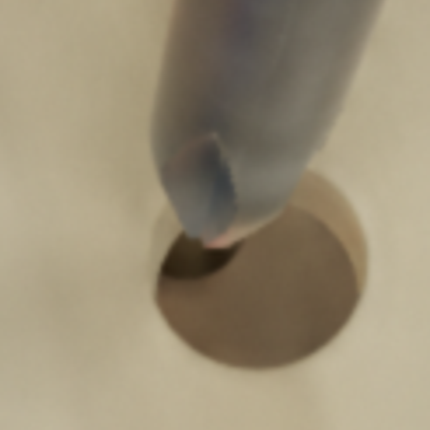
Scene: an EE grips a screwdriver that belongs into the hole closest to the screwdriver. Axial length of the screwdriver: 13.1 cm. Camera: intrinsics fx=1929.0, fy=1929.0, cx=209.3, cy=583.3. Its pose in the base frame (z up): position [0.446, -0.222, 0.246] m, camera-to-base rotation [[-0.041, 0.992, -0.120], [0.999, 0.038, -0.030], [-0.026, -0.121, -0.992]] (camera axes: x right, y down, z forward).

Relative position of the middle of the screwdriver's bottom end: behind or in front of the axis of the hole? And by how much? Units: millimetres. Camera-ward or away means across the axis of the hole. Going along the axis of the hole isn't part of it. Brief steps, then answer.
Leading end at (212, 219), hole at (256, 260)
Gap along the axis ≈ 7.7 mm
Pushed straight in, it lands at (215, 254)
Its miss has a component of 8.1 px away from the viewer
Scale that way ≈ 14.38 px/mm
Offset = 8.1 / 14.38 = 0.6 mm
So: Behind, 0.6 mm

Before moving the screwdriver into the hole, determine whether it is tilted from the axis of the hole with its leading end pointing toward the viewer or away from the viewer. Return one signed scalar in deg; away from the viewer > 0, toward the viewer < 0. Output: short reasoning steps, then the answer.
Leading end at (212, 219)
20 mm back along its center line: (257, 64)
If it were straight, that would be at (203, 104)
The difference has a component of 39.3 px away from the viewer
At about 17.96 px/mm, that's 39.3 / 17.96 = 2.2 mm
Its top leans asin(2.2 / 20) = 6° that way, so its leading end points toward the viewer
So: -6

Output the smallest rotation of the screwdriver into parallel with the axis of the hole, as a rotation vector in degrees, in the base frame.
[8, 7, 0]

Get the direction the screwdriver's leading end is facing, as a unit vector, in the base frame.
[0.12, -0.14, -0.98]

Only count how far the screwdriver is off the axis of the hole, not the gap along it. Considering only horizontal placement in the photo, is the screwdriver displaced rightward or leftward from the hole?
It's displaced leftward.

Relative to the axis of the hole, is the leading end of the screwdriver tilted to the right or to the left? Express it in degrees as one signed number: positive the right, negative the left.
-9

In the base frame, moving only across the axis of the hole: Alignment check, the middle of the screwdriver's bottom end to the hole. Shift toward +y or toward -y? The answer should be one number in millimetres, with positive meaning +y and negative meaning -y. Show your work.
Move to the right ≈ 2.8 mm, along [-0.08, 1.00, 0.00]
Move away from the viewer ≈ -0.6 mm, along [-1.00, -0.08, 0.00]
y: 2.8 × 1.0 + -0.6 × -0.08 = 2.8 mm
So: 2.8

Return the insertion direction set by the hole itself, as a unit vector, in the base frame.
[0.00, 0.00, -1.00]

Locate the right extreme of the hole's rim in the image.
(366, 255)

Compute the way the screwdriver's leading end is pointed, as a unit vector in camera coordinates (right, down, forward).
[-0.12, 0.23, 0.97]

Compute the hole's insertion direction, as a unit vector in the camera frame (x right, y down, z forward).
[0.03, 0.12, 0.99]
